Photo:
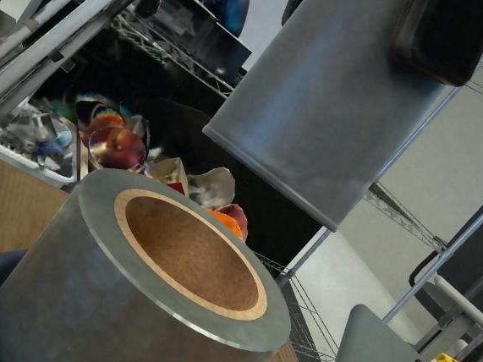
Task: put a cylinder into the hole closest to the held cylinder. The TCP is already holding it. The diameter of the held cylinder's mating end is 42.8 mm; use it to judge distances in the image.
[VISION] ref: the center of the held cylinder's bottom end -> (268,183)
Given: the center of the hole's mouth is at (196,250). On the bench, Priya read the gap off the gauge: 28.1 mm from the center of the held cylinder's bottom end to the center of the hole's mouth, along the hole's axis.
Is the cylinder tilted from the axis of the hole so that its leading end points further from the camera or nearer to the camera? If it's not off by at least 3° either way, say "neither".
Nearer

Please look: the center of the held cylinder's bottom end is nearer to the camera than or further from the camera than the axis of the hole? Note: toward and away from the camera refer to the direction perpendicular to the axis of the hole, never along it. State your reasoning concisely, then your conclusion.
Leading end at (268,183), hole at (196,250)
Gap along the axis ≈ 28.1 mm
Pushed straight in, it lands at (201,261)
Its miss has a component of 4.5 px nearer to the camera
Scale that way ≈ 1.43 px/mm
Offset = 4.5 / 1.43 = 3.1 mm
Final answer: Nearer

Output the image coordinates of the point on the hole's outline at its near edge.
(171,277)

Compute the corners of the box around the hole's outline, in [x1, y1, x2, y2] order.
[125, 196, 258, 310]

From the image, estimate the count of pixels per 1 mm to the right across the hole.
3.6

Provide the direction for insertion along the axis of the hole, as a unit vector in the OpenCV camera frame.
[-0.65, 0.74, 0.20]

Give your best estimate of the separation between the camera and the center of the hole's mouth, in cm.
14.2 cm

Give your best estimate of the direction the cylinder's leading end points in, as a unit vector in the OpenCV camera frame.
[-0.61, 0.79, 0.02]
